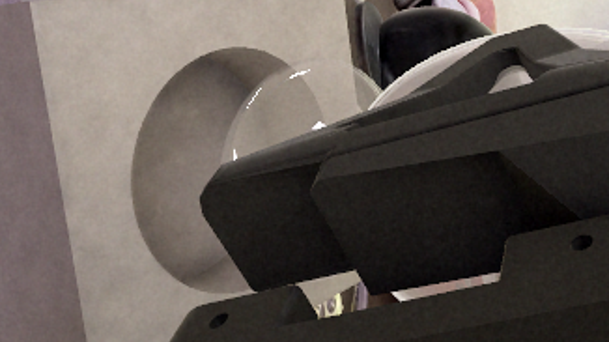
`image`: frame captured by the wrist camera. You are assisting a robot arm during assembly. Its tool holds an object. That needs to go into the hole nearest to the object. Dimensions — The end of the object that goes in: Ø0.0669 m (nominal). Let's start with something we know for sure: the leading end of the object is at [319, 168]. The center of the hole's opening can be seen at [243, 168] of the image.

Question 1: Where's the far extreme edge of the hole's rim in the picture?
[329, 171]
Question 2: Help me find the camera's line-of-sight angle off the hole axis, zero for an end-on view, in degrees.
41
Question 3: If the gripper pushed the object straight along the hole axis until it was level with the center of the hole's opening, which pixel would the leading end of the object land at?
[304, 167]
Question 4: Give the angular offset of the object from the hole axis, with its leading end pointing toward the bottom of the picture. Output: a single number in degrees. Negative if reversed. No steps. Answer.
-2
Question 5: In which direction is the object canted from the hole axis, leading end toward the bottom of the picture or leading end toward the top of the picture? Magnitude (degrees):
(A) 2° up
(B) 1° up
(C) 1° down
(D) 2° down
A
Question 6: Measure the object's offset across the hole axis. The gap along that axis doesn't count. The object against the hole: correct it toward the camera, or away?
toward the camera
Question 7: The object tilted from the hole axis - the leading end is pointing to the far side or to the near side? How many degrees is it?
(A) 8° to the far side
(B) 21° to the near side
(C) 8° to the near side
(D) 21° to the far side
A
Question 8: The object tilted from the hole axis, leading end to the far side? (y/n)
Yes
